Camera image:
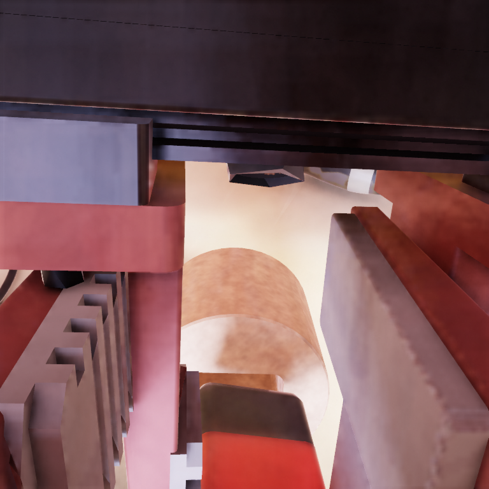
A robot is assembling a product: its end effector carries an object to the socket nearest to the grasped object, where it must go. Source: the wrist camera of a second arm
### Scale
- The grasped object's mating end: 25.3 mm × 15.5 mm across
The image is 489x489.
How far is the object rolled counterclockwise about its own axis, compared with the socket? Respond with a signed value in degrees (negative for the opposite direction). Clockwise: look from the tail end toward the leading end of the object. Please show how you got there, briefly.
Across its leading end, its midline runs from (194, 401) to (292, 413)
Matched to the socket, that would run from (192, 409) to (294, 405)
So it's rolled about 12° clockwise
Answer: -12
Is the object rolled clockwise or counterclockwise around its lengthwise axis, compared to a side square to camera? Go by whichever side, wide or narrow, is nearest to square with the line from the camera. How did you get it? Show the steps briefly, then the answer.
Across its leading end, its midline runs from (194, 401) to (292, 413)
Square to the camera, that would run from (193, 414) to (294, 400)
So it's rolled about 20° clockwise
Answer: clockwise
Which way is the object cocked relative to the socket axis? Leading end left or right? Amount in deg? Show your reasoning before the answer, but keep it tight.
Leading end at (244, 407)
10 mm back along its center line: (248, 441)
If it were straight, that would be at (245, 438)
The difference has a component of 3.3 px right
At about 4.6 px/mm, that's 3.3 / 4.6 = 0.7 mm
Its tail end leans asin(0.7 / 10) = 4° that way, so its leading end points left
Answer: left, 4 degrees
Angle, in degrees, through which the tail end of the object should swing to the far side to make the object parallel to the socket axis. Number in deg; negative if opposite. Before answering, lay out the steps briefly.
Leading end at (244, 407)
10 mm back along its center line: (248, 441)
If it were straight, that would be at (245, 438)
The difference has a component of 3.0 px to the far side
At about 3.54 px/mm, that's 3.0 / 3.54 = 0.8 mm
Its tail end leans asin(0.8 / 10) = 5° that way, so its leading end points to the near side
Answer: -5
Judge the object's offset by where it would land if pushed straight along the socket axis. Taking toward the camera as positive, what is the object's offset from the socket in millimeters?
9.2 mm
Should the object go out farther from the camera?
Yes
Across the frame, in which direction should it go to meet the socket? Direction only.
left
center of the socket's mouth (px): (234, 398)
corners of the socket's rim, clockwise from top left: (185, 372), (284, 374), (280, 422), (185, 420)
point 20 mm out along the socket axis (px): (234, 455)
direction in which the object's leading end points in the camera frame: [-0.10, -0.46, 0.88]
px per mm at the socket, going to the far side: 3.0
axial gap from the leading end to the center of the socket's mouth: 14.3 mm
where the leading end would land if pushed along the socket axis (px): (242, 369)
